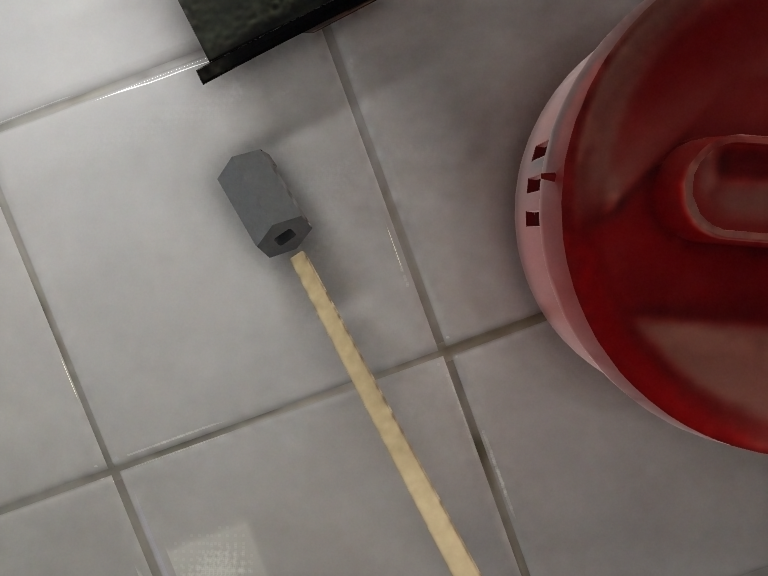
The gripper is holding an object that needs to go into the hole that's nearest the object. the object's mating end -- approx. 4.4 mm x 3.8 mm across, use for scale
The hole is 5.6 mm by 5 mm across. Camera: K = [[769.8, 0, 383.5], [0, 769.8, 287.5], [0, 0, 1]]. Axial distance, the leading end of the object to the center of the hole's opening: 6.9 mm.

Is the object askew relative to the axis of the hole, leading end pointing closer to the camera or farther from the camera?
Farther

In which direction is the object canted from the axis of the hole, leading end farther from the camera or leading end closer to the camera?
Farther

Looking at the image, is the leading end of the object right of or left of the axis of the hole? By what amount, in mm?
0.3 mm right

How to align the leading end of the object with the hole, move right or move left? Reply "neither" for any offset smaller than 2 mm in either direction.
neither

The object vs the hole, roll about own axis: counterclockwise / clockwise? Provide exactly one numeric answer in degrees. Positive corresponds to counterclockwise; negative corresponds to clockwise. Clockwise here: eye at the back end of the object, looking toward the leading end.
0

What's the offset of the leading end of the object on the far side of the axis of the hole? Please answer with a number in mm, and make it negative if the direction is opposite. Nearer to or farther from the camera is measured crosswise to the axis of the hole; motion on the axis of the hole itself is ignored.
1.9
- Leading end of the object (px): [299, 258]
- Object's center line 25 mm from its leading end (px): [332, 320]
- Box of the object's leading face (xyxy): [289, 250, 309, 266]
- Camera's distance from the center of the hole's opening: 21.2 cm
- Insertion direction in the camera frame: [-0.49, -0.76, 0.43]
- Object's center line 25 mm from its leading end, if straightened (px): [342, 330]
